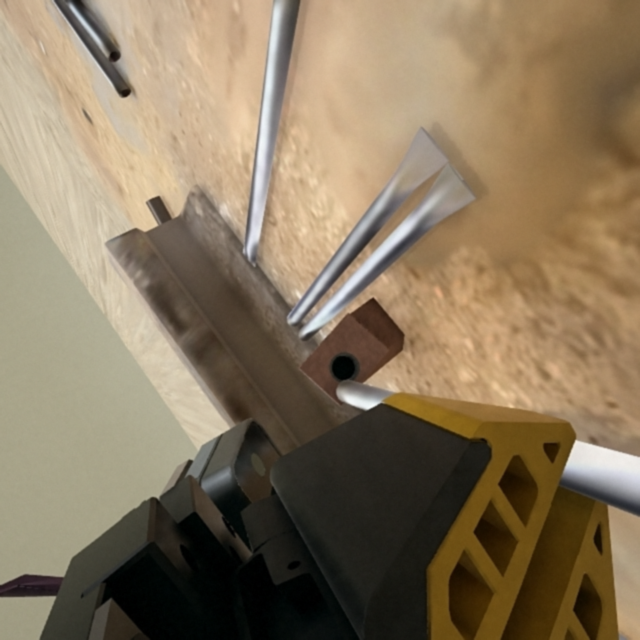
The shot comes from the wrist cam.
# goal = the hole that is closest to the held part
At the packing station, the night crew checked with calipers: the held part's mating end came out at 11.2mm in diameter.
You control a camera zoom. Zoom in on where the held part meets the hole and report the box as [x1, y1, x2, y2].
[290, 320, 420, 450]
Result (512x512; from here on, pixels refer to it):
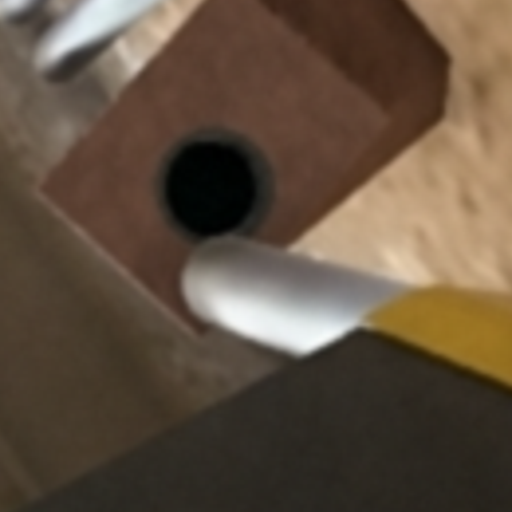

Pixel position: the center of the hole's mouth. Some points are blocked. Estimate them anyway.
(215, 187)

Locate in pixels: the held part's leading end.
(223, 279)

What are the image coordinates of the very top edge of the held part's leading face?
(225, 234)

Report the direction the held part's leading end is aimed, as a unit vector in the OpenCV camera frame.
[-0.36, 0.01, 0.93]

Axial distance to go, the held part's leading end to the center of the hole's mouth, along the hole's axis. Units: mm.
Hard to tell from nearly end-on: roughly 8 to 33 mm. A side view would settle it.

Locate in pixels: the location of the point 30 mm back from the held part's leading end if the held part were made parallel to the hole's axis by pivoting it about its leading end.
(251, 287)

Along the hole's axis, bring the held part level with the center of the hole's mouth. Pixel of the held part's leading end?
(213, 277)

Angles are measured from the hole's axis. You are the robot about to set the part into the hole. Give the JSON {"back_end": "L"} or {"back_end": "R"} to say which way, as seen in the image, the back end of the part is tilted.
{"back_end": "R"}

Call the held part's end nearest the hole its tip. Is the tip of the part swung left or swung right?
It's swung left.

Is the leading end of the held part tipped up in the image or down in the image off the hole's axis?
up

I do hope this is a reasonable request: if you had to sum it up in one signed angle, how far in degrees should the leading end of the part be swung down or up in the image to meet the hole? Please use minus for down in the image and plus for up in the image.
-6°

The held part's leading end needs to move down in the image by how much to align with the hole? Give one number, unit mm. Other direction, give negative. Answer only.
-11.9

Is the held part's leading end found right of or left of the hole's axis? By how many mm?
left, 0.3 mm

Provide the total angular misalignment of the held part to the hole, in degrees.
20°
